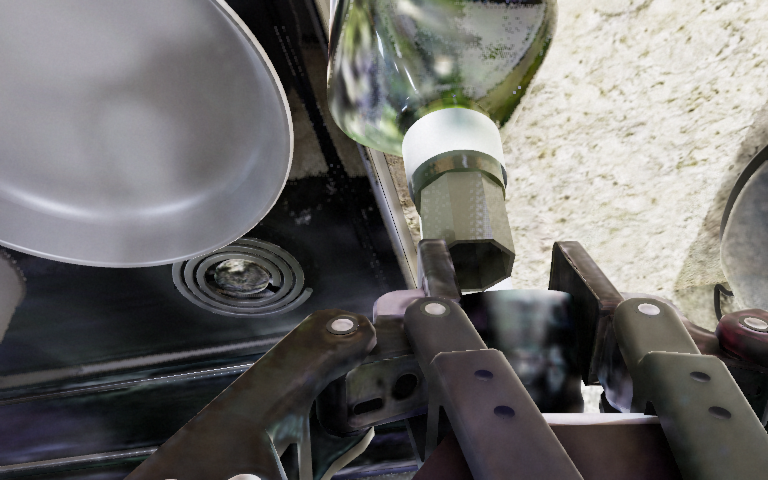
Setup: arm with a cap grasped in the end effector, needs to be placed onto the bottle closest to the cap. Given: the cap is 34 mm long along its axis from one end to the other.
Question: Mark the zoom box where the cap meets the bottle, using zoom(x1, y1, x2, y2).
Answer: zoom(340, 140, 610, 410)
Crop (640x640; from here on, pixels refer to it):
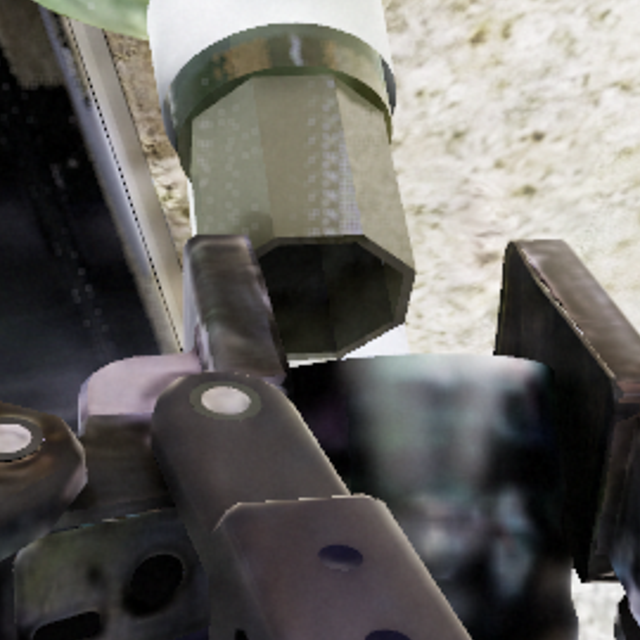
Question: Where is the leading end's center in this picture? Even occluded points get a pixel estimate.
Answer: [401, 381]
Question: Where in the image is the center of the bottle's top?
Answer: [308, 301]
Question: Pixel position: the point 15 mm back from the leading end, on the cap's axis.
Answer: [410, 527]
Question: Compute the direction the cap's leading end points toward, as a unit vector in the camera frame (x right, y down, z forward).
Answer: [-0.01, -0.96, 0.27]
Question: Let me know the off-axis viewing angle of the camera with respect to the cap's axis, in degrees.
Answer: 80 degrees
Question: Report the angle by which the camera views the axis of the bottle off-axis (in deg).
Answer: 53 degrees
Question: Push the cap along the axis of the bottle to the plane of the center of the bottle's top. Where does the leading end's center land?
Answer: [375, 244]
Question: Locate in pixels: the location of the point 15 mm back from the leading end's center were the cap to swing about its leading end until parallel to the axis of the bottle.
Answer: [426, 508]
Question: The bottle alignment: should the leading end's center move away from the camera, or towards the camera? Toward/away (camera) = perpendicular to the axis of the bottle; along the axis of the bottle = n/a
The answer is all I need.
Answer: away
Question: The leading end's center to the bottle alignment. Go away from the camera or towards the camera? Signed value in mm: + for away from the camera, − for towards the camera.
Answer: 8.5
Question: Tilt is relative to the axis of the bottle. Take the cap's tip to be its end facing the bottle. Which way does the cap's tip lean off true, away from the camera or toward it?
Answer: Toward
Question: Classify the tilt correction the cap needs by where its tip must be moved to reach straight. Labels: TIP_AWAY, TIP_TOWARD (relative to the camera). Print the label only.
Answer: TIP_AWAY
